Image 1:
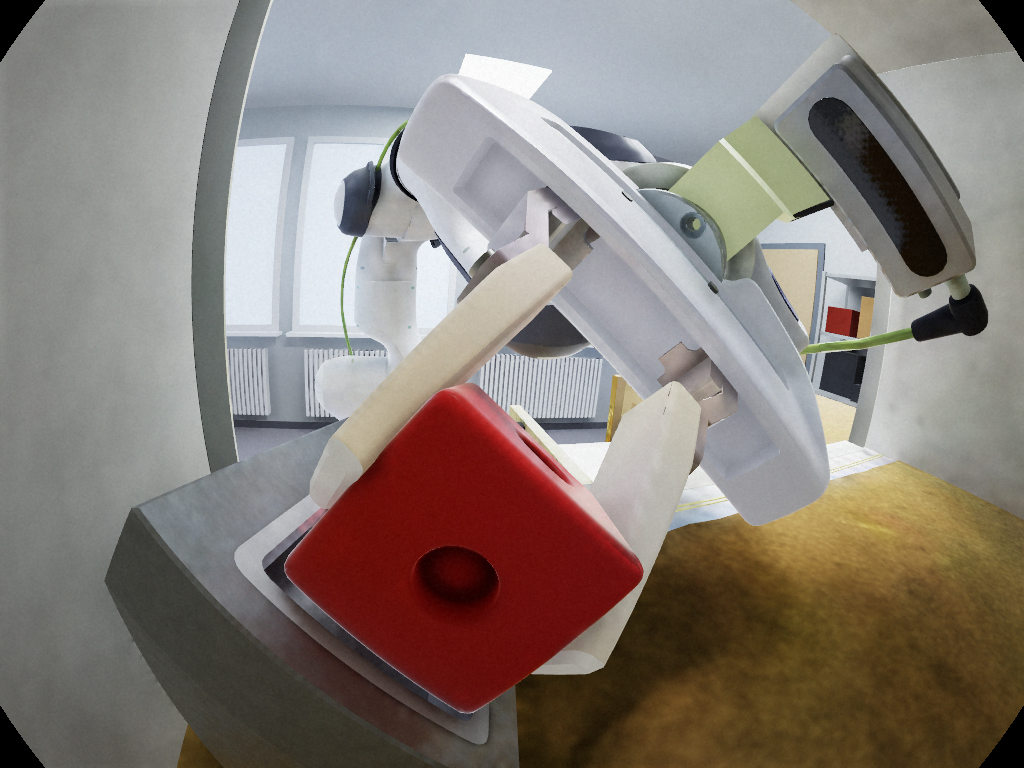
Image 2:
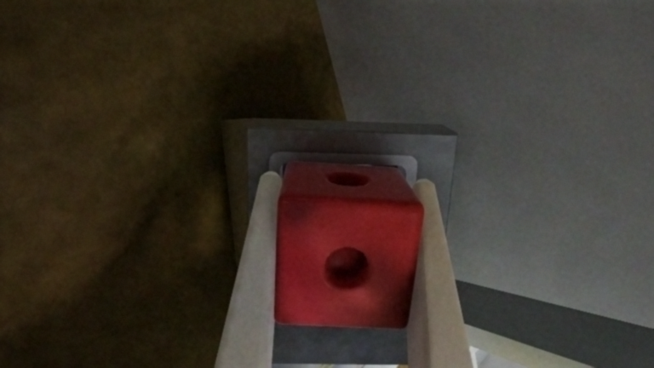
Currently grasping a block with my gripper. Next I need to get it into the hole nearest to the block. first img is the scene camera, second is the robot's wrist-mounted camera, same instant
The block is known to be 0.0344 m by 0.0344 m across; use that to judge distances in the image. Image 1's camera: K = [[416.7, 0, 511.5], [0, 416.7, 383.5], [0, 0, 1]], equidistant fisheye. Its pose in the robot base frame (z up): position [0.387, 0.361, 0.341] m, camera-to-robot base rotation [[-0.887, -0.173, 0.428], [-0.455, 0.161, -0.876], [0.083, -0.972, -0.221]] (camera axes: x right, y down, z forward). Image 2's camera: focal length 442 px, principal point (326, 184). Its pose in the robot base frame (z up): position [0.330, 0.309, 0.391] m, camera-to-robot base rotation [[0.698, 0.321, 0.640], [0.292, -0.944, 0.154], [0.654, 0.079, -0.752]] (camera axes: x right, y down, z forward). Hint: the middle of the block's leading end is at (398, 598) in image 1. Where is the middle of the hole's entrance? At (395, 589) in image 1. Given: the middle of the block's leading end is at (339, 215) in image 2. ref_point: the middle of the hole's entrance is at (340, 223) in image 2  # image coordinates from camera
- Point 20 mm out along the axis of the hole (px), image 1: (471, 517)
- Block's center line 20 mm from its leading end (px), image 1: (478, 523)
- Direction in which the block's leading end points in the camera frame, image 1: [-0.69, 0.72, 0.01]
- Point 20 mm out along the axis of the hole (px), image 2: (345, 250)
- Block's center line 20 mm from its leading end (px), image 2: (343, 243)
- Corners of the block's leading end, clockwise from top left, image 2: (286, 159), (399, 166), (387, 267), (282, 261)
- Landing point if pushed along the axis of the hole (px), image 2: (338, 214)
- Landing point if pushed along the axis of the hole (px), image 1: (394, 601)
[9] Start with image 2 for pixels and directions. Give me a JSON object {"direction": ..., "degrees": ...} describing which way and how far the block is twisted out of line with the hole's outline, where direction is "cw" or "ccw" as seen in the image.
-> {"direction": "cw", "degrees": 2}
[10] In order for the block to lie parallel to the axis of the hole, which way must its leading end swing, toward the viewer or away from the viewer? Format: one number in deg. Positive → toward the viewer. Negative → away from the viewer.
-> -1
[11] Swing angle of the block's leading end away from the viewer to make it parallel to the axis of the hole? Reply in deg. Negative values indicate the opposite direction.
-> 1
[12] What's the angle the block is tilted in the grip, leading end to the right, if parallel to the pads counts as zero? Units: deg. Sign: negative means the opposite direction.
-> -1
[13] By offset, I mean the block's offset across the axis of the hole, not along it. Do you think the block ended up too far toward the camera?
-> Yes
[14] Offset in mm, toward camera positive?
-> 3 mm
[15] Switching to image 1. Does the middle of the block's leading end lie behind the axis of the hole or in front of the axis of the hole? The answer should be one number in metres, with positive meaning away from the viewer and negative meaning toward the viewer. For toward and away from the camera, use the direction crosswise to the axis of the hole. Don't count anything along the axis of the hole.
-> -0.003
